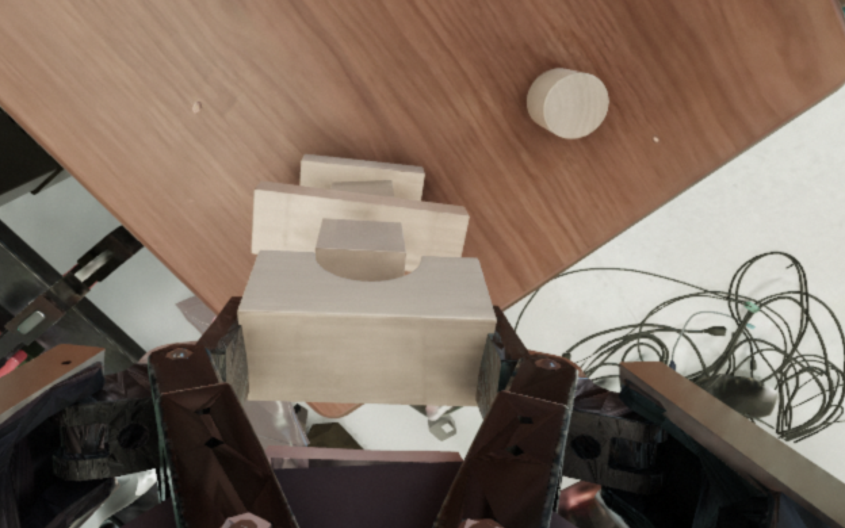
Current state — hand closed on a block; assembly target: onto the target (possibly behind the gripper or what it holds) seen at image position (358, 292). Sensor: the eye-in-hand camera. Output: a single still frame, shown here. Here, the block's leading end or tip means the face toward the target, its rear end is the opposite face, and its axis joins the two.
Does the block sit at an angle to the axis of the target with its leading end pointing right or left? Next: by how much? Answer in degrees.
0.3° right

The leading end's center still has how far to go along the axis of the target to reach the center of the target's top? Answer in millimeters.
18 mm

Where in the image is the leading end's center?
(367, 295)

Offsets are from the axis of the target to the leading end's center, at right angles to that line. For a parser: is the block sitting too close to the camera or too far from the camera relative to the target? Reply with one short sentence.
It is too close to the camera.

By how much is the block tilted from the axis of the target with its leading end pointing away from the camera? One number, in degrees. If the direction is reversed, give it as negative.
-8.9

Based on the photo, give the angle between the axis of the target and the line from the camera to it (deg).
26.2

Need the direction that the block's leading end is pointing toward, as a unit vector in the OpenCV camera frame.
[0.00, -0.53, 0.85]

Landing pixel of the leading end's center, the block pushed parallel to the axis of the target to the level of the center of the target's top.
(367, 270)

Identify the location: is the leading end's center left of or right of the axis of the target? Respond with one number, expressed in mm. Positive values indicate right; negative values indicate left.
3

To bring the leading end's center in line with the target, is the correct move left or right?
Left

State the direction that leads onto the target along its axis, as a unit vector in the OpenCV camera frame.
[-0.01, -0.39, 0.92]
